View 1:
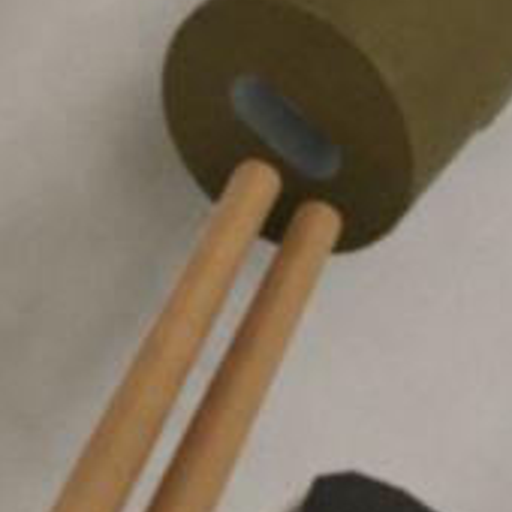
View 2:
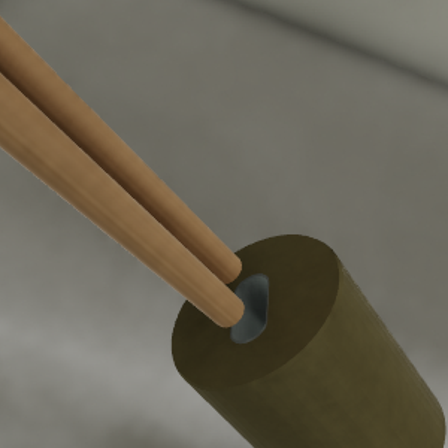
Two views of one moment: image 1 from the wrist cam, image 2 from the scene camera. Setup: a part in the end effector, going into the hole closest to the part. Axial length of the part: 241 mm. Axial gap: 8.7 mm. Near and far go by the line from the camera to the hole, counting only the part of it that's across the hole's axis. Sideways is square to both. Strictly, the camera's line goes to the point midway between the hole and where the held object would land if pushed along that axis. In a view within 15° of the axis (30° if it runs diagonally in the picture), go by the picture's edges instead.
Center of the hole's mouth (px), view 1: [283, 127]
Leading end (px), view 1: [291, 193]
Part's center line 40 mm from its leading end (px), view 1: [144, 488]
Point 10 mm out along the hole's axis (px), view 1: [234, 177]
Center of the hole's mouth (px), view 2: [249, 307]
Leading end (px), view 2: [231, 294]
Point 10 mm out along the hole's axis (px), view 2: [216, 267]
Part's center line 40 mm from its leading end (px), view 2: [49, 127]
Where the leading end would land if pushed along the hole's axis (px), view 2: [261, 328]
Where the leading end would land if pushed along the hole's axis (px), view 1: [333, 149]
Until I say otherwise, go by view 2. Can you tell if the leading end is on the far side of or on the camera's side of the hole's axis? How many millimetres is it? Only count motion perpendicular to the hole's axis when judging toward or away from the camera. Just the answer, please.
Camera's side, 5.9 mm
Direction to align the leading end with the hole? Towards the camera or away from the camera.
Away
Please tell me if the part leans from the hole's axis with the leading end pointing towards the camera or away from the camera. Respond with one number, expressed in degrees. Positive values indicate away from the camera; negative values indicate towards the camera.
11.2
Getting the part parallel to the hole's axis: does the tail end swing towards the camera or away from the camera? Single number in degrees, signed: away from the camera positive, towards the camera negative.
11.2
